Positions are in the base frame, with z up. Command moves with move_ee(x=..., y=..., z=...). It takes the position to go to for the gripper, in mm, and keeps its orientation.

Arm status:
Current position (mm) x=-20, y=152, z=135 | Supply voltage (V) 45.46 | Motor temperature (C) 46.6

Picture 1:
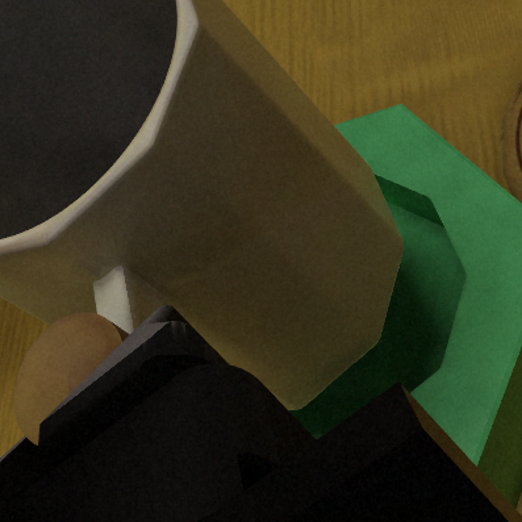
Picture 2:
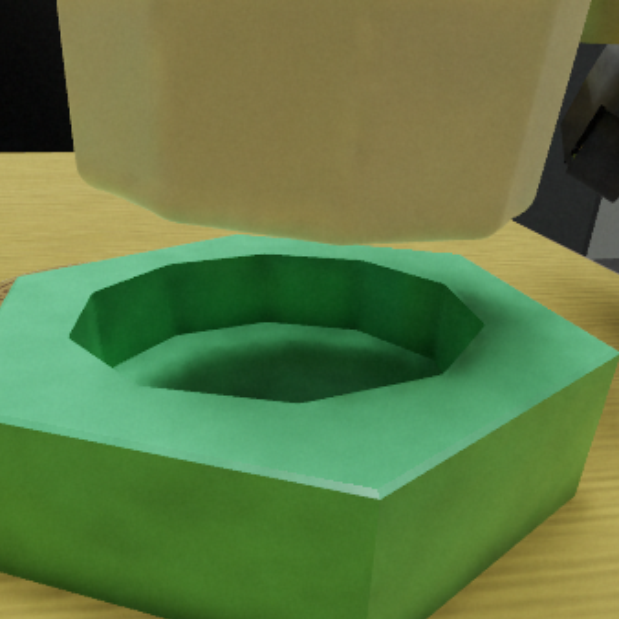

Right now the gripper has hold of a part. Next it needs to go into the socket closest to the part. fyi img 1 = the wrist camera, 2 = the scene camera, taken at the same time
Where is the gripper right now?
x=-20, y=152, z=135
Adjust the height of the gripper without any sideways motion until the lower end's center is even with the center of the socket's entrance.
move_ee(x=-20, y=152, z=110)
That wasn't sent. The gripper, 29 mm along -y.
move_ee(x=-20, y=123, z=135)
